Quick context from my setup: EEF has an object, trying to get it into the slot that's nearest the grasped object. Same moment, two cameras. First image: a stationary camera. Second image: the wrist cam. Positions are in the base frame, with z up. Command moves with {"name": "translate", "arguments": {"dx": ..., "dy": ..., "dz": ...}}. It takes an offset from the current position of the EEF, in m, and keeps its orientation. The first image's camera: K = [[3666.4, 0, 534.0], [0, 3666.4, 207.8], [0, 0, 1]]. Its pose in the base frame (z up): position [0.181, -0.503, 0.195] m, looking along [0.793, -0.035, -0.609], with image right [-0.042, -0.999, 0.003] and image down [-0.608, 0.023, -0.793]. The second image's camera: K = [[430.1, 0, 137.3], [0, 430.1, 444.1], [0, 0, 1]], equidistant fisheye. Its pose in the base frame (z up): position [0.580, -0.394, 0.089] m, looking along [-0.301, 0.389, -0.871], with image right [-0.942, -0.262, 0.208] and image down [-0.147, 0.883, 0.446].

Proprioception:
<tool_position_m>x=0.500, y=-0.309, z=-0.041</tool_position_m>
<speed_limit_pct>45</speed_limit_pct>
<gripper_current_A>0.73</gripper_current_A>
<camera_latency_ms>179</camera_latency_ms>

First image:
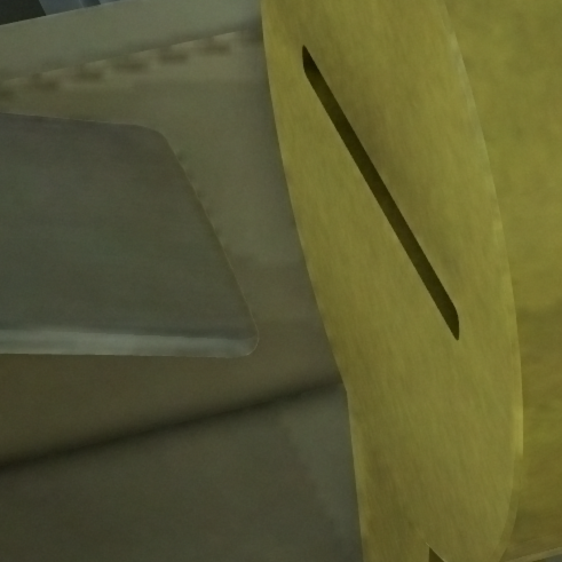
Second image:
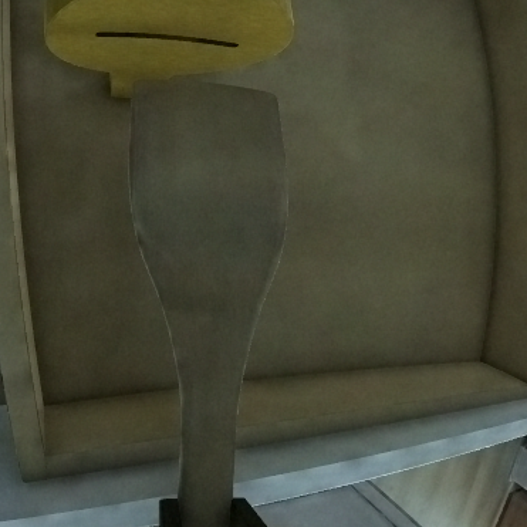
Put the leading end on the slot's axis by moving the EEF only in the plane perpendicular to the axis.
{"name": "translate", "arguments": {"dx": 0.011, "dy": 0.004, "dz": -0.007}}
